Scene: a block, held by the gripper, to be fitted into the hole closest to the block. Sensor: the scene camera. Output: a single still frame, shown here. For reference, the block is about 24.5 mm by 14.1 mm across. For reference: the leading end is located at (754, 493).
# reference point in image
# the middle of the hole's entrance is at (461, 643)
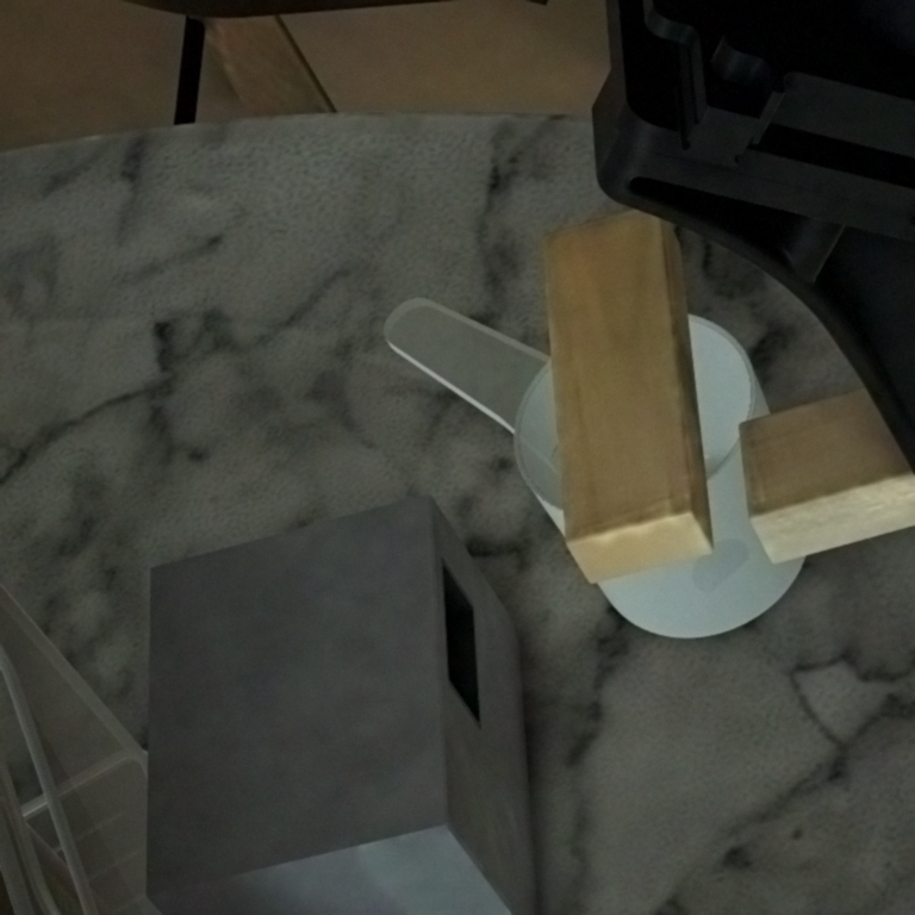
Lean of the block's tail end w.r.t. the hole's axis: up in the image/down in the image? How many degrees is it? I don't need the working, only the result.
up, 1°
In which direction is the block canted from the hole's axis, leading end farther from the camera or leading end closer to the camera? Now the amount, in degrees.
farther, 1°
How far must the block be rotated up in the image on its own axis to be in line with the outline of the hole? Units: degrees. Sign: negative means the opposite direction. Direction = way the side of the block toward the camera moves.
-5
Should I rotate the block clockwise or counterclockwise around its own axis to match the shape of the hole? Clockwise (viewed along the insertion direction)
counterclockwise
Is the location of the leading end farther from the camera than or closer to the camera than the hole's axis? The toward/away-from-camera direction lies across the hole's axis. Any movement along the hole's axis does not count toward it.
closer
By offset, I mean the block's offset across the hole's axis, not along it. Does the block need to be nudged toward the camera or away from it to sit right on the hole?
Away from it
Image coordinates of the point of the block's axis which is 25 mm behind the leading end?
(884, 456)
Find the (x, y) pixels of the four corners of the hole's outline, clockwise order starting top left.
(442, 563), (472, 608), (479, 723), (448, 679)
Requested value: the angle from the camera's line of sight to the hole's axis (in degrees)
75°
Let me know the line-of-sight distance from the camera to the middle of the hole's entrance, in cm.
62.6 cm
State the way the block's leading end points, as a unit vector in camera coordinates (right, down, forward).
[-0.92, 0.27, 0.26]
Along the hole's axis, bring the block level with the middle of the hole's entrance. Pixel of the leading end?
(434, 576)
